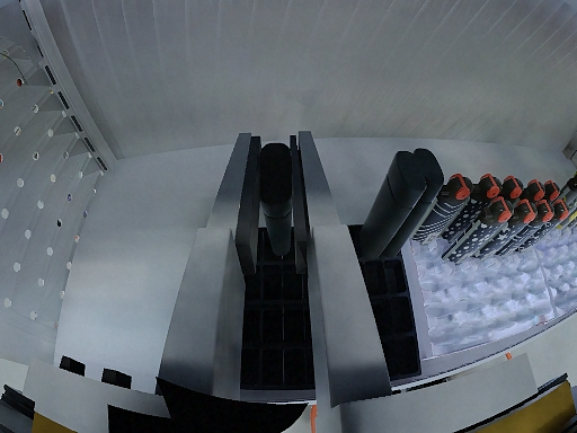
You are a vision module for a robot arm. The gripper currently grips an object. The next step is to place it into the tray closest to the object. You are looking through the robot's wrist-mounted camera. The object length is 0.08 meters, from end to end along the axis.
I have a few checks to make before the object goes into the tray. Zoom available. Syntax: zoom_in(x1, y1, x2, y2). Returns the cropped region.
zoom_in(120, 70, 420, 370)
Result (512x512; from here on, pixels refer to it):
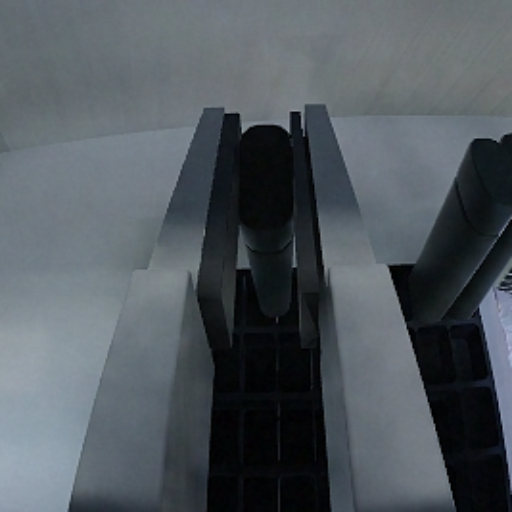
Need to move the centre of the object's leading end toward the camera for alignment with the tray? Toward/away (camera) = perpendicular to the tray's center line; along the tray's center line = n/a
Yes
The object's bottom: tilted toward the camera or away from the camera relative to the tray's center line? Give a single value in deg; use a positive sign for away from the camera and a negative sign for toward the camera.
14
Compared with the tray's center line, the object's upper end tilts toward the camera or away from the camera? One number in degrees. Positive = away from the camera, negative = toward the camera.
-14
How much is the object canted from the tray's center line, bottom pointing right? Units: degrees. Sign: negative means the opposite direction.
0
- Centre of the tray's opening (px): [276, 298]
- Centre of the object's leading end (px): [274, 286]
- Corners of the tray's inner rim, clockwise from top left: [148, 274], [407, 268], [416, 321], [140, 327]
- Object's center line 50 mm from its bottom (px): [270, 232]
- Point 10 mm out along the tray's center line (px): [275, 284]
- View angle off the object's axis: 15 deg
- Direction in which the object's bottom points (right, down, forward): [-0.01, 0.33, 0.94]
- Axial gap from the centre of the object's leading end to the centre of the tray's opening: 3.5 mm
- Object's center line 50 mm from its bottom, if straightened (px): [266, 188]
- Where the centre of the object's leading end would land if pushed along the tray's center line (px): [275, 291]
